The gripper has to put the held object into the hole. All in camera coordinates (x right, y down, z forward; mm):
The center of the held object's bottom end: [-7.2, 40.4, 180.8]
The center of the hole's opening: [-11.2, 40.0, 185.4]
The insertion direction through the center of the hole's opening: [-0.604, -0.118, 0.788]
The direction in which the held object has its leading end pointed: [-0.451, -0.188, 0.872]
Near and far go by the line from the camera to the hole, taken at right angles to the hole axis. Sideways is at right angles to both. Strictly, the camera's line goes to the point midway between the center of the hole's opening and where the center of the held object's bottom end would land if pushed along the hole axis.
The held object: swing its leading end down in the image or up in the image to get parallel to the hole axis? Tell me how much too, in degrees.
Down, 8°
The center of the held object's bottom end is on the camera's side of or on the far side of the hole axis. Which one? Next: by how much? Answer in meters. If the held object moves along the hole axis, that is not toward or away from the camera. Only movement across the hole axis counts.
Far side, 0.0001 m
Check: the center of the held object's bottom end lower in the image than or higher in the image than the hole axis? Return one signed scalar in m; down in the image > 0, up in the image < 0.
-0.0005
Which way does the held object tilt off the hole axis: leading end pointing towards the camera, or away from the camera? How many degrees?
Away, 7°
